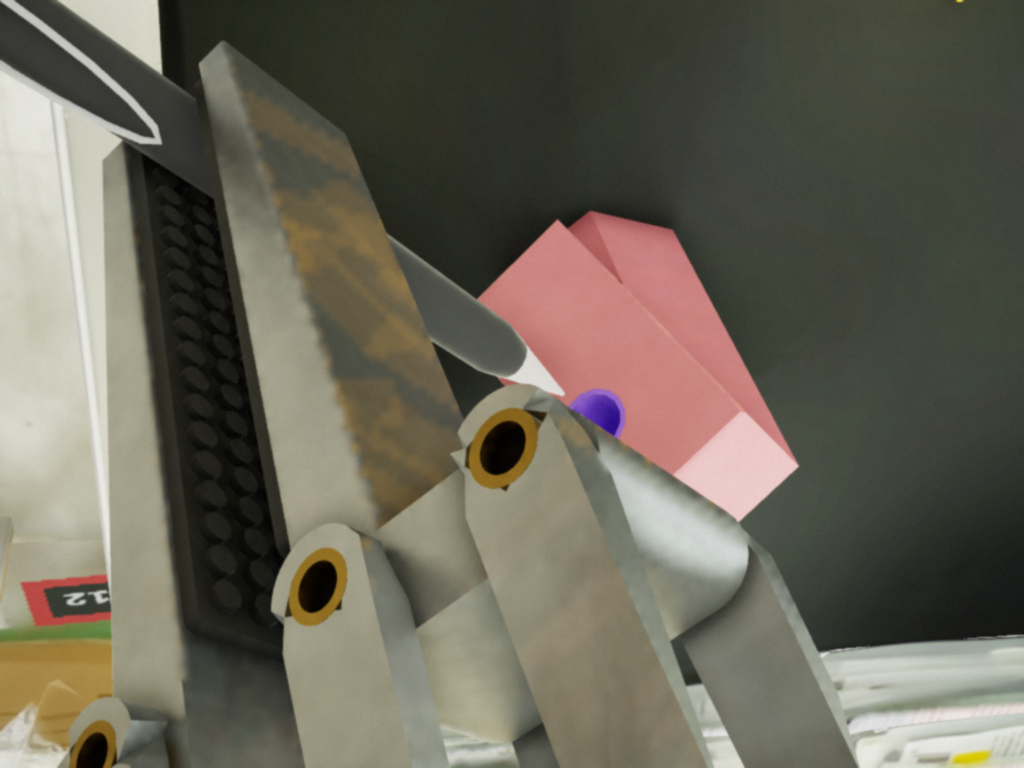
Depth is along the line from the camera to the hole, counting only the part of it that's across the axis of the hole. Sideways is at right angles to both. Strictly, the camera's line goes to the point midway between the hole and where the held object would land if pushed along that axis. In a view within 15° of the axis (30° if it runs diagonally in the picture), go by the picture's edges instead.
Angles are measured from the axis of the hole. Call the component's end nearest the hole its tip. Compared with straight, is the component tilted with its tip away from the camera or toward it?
It's tilted with its tip toward the camera.
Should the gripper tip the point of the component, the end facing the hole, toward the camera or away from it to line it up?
Away from it
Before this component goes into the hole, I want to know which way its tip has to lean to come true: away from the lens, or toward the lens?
Away from the lens
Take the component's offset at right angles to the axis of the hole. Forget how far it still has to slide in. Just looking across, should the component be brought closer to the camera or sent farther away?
farther away
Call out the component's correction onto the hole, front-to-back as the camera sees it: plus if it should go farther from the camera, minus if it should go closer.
+2.3 mm
